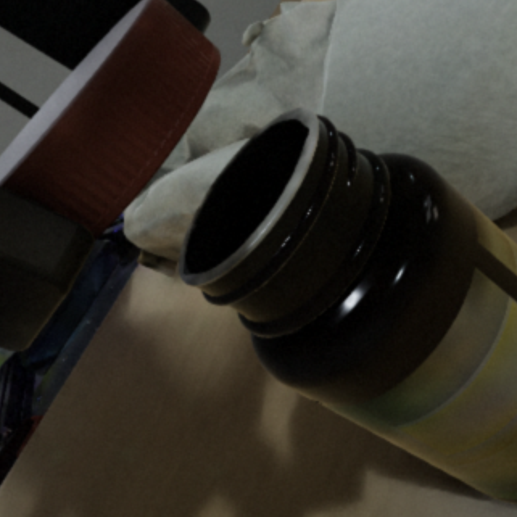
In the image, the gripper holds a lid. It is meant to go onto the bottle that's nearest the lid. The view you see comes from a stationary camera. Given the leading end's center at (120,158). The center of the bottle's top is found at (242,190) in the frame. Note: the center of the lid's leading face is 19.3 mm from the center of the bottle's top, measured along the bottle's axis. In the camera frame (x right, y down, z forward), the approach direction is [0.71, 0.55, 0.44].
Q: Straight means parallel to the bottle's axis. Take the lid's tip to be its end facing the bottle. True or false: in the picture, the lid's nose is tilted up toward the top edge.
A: False

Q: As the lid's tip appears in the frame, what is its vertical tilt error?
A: Tip tilted down

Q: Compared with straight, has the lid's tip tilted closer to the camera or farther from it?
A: Farther from the camera.

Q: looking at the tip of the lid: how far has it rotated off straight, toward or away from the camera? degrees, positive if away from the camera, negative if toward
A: +3°

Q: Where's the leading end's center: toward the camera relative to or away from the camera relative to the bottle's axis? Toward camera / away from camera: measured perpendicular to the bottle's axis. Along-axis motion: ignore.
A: toward

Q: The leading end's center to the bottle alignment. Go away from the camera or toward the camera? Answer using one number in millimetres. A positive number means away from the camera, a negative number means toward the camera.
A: 5.8
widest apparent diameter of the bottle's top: 216 px
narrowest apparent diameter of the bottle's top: 71 px
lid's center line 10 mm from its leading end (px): (57,111)
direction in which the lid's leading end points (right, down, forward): [0.66, 0.58, 0.48]
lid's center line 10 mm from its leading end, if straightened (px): (54,114)
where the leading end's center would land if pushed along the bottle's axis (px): (229,230)
